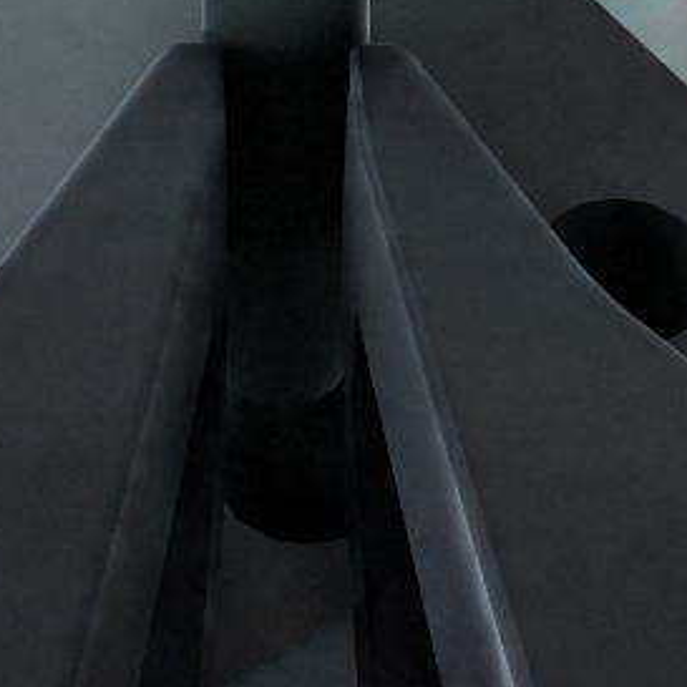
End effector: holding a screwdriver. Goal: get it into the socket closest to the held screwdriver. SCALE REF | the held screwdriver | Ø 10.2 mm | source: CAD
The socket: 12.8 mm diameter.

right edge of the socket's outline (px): (404, 458)
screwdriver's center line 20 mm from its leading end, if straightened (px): (281, 177)
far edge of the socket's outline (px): (306, 376)
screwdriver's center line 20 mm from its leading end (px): (283, 182)
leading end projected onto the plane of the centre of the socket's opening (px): (282, 379)

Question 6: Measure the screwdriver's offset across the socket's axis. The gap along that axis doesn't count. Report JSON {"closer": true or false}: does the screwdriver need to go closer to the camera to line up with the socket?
{"closer": true}

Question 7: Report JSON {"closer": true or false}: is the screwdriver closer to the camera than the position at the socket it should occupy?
{"closer": false}
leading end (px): (282, 362)
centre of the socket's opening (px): (306, 458)

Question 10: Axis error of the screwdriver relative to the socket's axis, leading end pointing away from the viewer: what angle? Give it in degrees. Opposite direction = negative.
1.0
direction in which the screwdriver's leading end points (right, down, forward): [0.01, 0.56, 0.83]
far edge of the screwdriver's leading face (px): (282, 309)
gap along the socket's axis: 2.2 mm

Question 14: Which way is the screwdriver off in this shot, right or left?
It's off to the left.
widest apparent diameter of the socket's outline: 195 px
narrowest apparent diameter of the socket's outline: 166 px
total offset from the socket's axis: 6.5 mm
